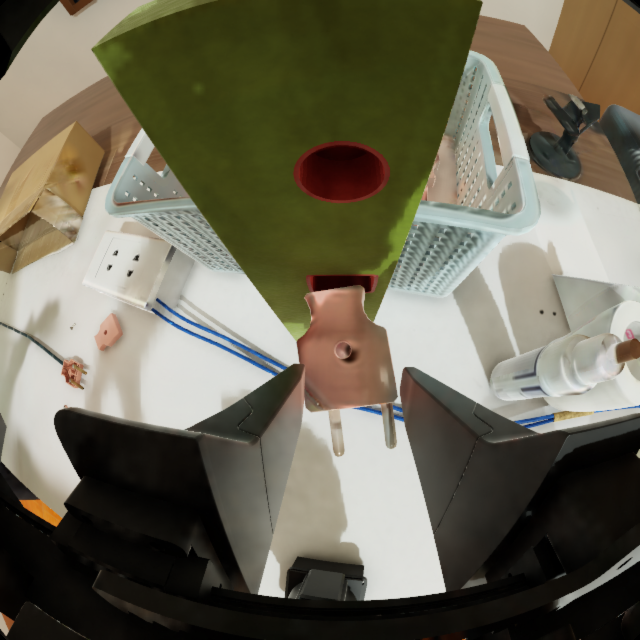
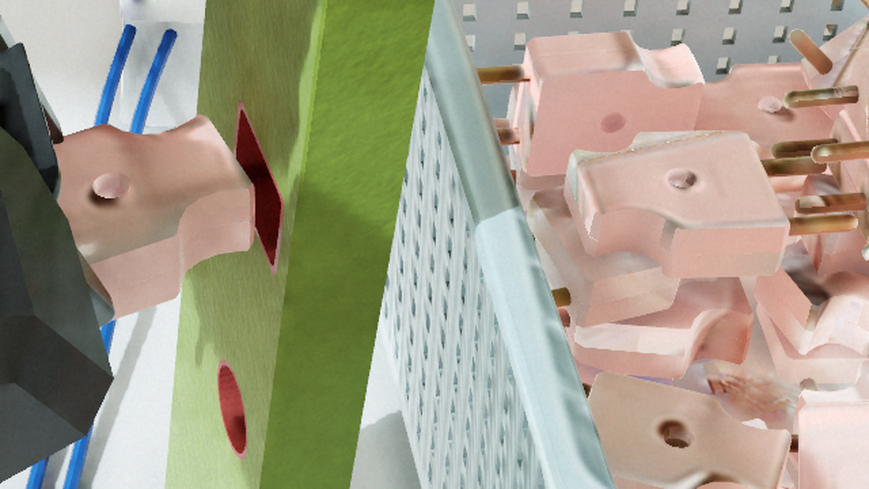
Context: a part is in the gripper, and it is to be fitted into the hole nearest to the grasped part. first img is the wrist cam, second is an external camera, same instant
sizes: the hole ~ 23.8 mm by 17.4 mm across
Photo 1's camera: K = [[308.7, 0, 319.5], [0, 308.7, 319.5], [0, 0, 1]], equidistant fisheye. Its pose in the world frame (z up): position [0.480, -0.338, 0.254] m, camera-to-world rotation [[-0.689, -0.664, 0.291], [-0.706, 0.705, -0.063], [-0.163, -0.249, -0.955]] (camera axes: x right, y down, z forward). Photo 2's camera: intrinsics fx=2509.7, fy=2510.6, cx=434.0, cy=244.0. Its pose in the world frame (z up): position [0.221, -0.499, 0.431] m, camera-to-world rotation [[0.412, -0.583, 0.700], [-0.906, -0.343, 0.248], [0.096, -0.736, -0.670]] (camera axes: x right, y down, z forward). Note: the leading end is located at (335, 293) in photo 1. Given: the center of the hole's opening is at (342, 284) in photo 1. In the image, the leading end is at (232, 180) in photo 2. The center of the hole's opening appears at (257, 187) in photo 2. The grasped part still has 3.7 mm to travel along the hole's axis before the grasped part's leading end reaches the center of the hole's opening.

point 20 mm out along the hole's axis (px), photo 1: (342, 336)
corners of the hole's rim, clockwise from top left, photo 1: (308, 276), (375, 275), (371, 292), (313, 292)
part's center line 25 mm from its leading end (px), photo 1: (343, 359)
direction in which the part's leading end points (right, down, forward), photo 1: [-0.11, -0.96, 0.26]
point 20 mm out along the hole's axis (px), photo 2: (144, 206)
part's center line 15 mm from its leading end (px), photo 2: (151, 201)
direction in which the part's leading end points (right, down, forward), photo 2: [0.88, -0.25, 0.39]
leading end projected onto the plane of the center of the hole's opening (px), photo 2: (252, 176)
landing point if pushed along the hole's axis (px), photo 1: (335, 284)
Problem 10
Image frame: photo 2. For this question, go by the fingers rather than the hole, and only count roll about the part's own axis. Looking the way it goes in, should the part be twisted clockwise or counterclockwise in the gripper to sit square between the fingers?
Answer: It should be twisted clockwise in the gripper.
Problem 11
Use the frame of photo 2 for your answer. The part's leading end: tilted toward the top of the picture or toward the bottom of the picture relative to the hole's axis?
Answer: up
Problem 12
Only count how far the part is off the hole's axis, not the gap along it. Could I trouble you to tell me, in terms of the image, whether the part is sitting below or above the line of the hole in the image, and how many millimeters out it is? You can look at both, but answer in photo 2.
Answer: Above, 2.0 mm
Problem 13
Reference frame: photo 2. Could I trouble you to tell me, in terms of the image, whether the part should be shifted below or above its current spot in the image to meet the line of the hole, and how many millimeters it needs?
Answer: Below, 2.0 mm
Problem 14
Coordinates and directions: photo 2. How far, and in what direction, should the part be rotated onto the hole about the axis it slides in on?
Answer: 6 degrees clockwise
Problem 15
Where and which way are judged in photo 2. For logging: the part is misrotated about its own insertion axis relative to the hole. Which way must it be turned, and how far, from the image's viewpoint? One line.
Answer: clockwise 6 degrees
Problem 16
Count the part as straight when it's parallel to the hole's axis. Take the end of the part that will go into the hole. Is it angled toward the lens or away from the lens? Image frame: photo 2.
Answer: Away from the lens
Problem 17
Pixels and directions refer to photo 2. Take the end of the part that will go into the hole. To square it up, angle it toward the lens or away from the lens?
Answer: Toward the lens
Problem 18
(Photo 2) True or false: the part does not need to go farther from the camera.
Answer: True
